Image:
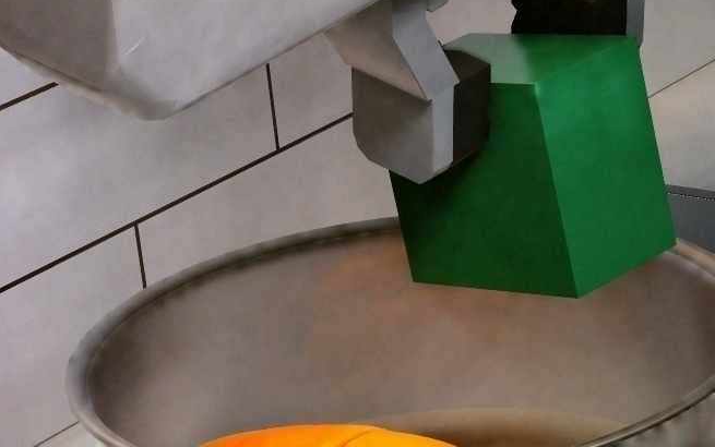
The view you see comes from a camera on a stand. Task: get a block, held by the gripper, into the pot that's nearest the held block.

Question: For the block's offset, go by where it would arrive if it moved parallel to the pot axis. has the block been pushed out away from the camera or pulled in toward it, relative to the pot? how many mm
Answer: pulled in toward the camera, 5 mm
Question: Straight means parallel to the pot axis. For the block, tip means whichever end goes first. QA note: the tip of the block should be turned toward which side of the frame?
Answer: Left
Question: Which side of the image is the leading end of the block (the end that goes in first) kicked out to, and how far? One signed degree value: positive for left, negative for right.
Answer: -6°
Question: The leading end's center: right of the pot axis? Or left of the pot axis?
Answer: right
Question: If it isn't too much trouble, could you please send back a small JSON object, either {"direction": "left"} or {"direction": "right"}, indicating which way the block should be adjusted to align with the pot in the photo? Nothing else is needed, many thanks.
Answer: {"direction": "left"}
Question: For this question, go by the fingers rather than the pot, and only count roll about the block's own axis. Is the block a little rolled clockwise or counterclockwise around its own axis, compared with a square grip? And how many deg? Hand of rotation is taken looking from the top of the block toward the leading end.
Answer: 1 degree counterclockwise
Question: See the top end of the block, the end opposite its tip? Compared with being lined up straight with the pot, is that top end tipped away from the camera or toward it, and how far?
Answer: Away from the camera, 4 degrees.
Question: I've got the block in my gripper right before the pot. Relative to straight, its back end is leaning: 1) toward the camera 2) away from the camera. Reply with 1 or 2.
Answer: 2
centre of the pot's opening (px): (408,333)
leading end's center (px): (543,263)
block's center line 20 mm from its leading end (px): (520,153)
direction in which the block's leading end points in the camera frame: [0.22, 0.94, 0.26]
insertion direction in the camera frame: [0.11, 0.94, 0.33]
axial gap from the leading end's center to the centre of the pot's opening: 12 mm
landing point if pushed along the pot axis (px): (549,330)
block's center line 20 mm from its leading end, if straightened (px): (533,153)
